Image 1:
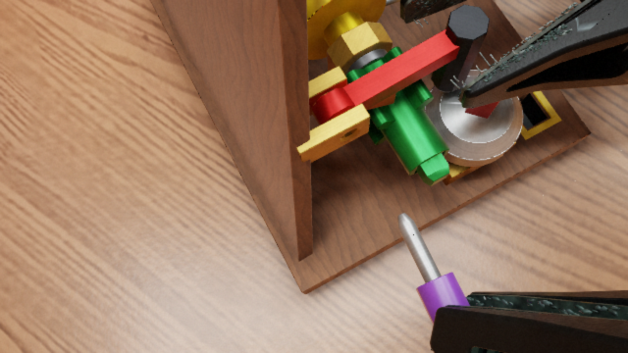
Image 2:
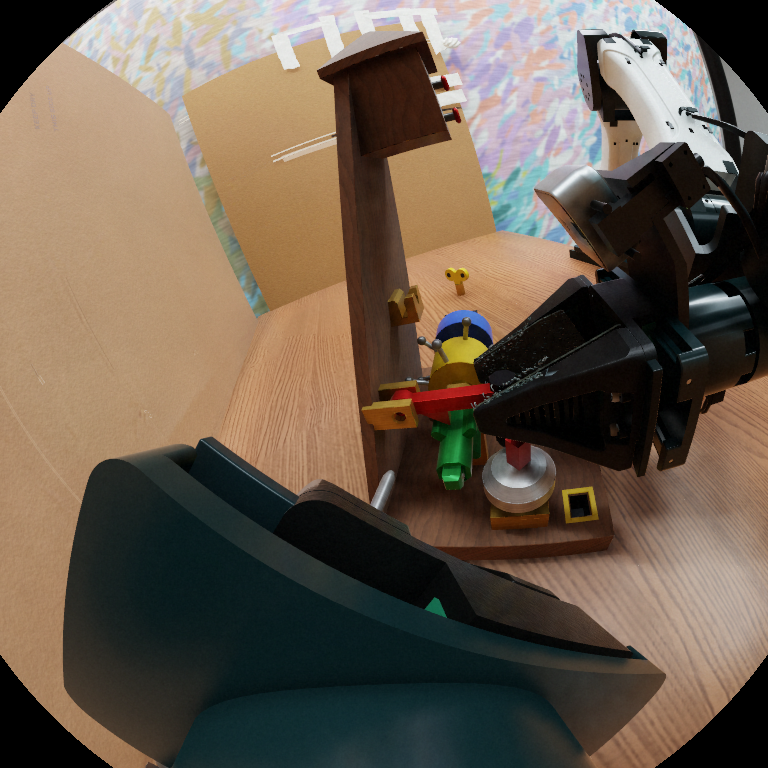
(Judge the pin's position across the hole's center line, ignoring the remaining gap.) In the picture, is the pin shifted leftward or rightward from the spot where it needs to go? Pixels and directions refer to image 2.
It's shifted rightward.
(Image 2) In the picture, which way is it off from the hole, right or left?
right
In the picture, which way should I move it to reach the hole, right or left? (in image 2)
left
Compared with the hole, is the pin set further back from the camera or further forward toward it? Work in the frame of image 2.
Further back
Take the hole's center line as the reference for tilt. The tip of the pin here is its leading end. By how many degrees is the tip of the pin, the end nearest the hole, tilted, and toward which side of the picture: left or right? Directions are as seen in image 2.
6° to the right
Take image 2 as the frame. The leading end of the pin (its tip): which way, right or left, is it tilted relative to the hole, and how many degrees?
Right, 6°
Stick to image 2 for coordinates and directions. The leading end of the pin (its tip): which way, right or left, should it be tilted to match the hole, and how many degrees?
Left, 6°
